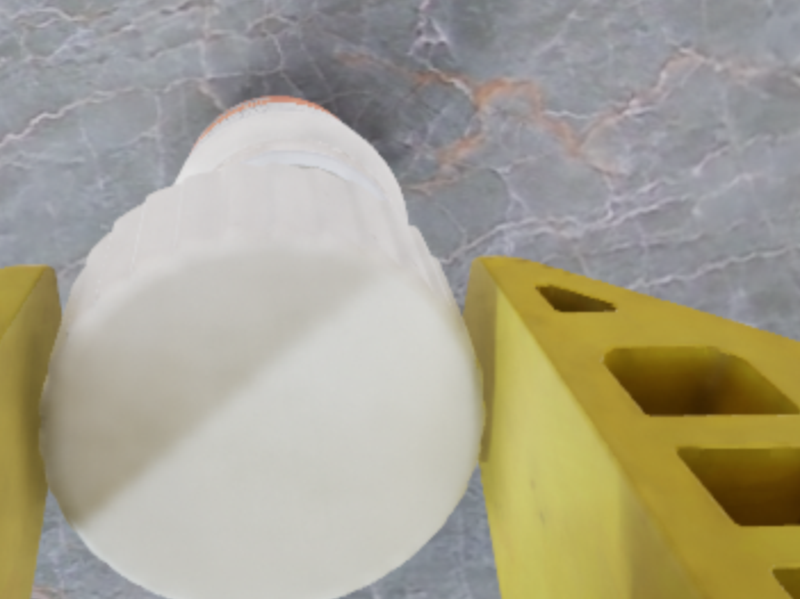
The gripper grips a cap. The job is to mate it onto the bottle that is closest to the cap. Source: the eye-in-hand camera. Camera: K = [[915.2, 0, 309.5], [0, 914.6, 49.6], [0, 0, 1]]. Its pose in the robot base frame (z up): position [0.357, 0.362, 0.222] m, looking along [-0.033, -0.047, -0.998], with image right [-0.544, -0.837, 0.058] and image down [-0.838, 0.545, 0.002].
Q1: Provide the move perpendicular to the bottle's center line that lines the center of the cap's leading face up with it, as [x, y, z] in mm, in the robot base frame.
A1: [-4.2, -3.2, 0.0]

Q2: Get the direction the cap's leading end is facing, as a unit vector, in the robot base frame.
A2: [0.23, -0.12, -0.97]

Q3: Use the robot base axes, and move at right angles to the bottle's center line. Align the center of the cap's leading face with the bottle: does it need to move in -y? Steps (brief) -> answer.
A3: Move right ≈ 5.0 mm, along [-0.55, -0.84, 0.00]
Move down in the image ≈ 1.7 mm, along [-0.84, 0.55, 0.00]
y: 5.0 × -0.84 + 1.7 × 0.55 = -3.3 mm
Final answer: Yes

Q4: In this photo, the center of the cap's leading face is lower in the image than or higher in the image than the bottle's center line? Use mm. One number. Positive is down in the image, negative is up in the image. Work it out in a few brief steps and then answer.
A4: Leading end at (261, 344), bottle at (292, 265)
Gap along the axis ≈ 42.6 mm
Pushed straight on, it lands at (260, 254)
Its miss has a component of 11.3 px up in the image
Scale that way ≈ 6.51 px/mm
Offset = 11.3 / 6.51 = 1.7 mm
Final answer: -1.7

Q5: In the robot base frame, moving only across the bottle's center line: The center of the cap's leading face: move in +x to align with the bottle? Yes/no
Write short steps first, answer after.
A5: Move right ≈ 5.0 mm, along [-0.55, -0.84, 0.00]
Move down in the image ≈ 1.7 mm, along [-0.84, 0.55, 0.00]
x: 5.0 × -0.55 + 1.7 × -0.84 = -4.2 mm
Final answer: No

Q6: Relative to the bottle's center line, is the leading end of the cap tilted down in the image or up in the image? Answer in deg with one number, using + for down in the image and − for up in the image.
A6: -15

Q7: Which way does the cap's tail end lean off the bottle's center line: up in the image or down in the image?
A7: Down

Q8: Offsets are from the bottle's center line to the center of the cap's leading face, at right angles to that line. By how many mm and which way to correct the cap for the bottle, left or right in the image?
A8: 5.0 mm right

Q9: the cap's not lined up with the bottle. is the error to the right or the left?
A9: to the left
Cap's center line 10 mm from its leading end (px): (264, 403)
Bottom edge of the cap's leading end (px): (260, 508)
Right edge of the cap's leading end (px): (454, 338)
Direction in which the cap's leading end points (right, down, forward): [-0.08, -0.26, 0.96]
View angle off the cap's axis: 33°
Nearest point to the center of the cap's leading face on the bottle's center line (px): (308, 359)
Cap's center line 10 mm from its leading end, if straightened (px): (262, 378)
